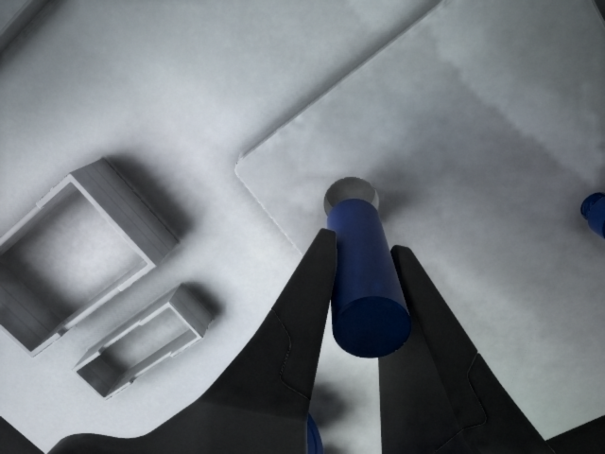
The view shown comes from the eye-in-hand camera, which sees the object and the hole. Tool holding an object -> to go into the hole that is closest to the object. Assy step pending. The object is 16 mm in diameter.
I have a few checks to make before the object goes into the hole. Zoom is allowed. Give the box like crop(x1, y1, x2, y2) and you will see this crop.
crop(280, 110, 540, 370)
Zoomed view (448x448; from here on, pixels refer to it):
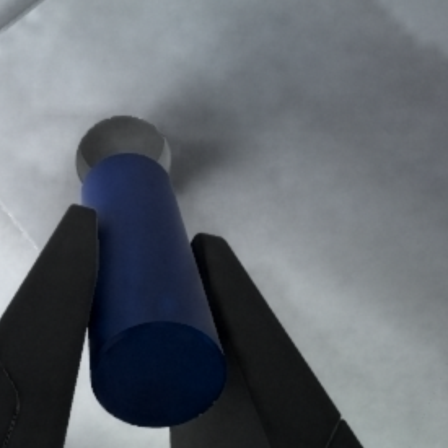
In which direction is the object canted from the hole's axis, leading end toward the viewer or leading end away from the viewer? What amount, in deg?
6 deg toward
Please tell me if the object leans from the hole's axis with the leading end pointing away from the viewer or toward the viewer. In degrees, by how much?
6 deg toward
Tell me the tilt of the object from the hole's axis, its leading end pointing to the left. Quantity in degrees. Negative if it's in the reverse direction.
3
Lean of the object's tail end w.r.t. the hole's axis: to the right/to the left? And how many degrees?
3 deg right
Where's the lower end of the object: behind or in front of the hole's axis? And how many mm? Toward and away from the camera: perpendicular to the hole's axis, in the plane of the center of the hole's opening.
4 mm behind
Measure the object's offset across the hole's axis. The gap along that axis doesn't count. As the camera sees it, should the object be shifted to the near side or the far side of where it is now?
the near side
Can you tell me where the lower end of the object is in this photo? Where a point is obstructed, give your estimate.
(126, 194)
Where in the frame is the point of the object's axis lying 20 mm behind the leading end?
(136, 252)
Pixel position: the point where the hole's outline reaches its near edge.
(119, 116)
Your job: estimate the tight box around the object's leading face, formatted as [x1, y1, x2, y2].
[80, 151, 172, 233]
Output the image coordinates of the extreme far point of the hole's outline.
(126, 205)
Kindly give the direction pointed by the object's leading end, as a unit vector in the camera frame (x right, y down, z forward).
[0.03, -0.45, 0.89]
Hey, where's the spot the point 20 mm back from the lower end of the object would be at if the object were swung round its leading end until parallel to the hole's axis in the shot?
(129, 240)
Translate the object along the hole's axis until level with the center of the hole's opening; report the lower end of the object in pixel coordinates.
(125, 182)
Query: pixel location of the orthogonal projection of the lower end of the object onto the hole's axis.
(123, 172)
